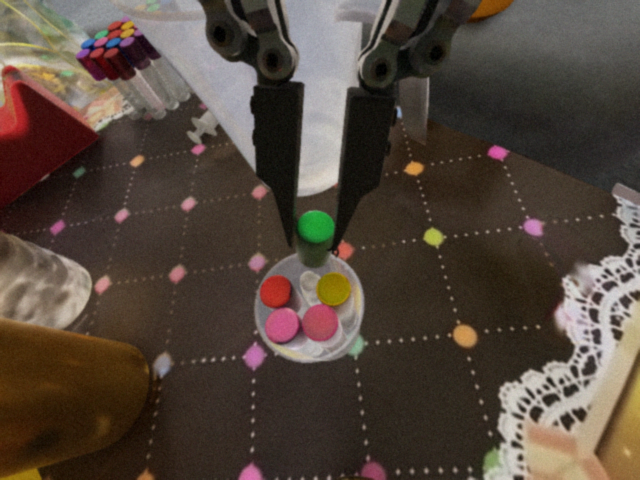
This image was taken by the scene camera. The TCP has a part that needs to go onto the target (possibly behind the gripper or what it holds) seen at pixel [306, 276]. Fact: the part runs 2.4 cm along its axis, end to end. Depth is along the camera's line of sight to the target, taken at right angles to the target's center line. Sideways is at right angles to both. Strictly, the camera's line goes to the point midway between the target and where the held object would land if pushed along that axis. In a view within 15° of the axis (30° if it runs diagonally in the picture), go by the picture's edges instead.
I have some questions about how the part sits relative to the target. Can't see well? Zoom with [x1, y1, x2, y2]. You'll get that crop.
[270, 210, 370, 310]
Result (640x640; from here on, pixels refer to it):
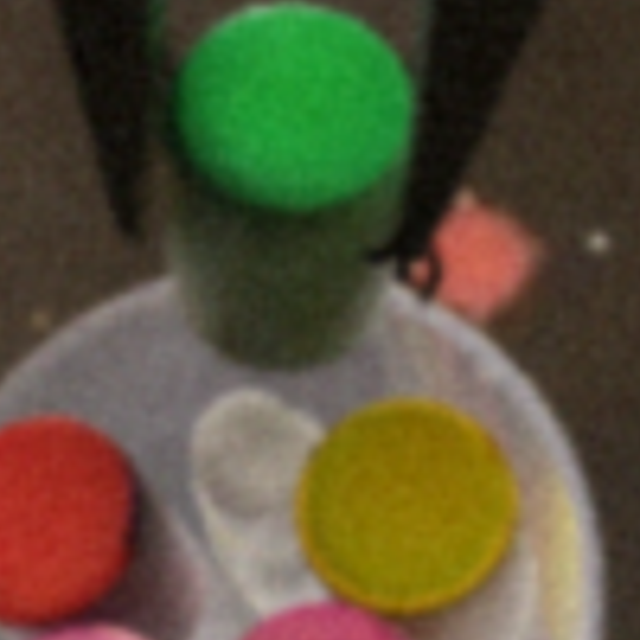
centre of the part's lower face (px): [281, 269]
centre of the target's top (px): [236, 427]
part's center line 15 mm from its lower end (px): [287, 171]
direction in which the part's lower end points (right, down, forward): [-0.05, 0.47, 0.88]
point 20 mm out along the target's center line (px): [178, 335]
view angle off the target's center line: 22°
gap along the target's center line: 15 mm
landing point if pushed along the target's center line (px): [315, 344]
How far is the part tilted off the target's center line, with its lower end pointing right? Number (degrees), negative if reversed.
-12
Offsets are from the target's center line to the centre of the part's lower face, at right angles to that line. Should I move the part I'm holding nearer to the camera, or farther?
I should move it nearer.
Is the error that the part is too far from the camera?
Yes
